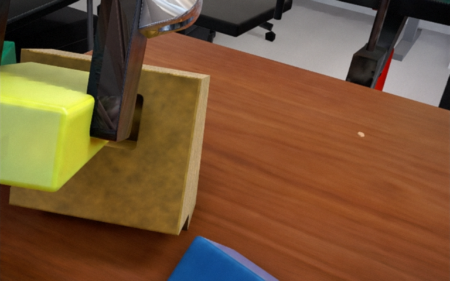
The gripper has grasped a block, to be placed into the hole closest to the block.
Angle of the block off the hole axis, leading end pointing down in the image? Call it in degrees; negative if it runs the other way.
-3
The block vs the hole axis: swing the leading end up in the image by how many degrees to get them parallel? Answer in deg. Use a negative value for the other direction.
-3
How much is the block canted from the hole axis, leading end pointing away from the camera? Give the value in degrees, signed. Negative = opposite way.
5
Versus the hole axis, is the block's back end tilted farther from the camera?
no
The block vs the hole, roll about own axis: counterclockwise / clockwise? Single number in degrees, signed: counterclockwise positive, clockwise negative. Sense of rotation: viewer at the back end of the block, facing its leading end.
-1
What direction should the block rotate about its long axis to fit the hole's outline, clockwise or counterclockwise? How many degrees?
counterclockwise, 1 deg
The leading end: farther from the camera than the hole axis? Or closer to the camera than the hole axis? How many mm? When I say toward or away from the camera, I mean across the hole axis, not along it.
closer, 5 mm
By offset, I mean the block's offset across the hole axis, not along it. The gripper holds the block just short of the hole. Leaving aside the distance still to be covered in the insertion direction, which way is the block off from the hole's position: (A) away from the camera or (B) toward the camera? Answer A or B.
B
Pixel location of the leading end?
(76, 96)
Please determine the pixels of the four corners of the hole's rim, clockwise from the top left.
(45, 78), (143, 94), (136, 151), (40, 134)
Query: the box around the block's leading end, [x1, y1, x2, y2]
[22, 60, 131, 130]
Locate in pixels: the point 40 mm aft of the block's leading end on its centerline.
(20, 119)
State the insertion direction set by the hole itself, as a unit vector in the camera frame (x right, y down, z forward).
[0.09, -0.18, 0.98]
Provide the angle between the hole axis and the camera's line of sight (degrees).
21 deg
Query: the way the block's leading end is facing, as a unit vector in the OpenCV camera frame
[-0.01, -0.21, 0.98]
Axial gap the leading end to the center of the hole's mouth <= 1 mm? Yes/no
no
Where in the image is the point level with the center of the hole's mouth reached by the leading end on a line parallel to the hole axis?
(98, 91)
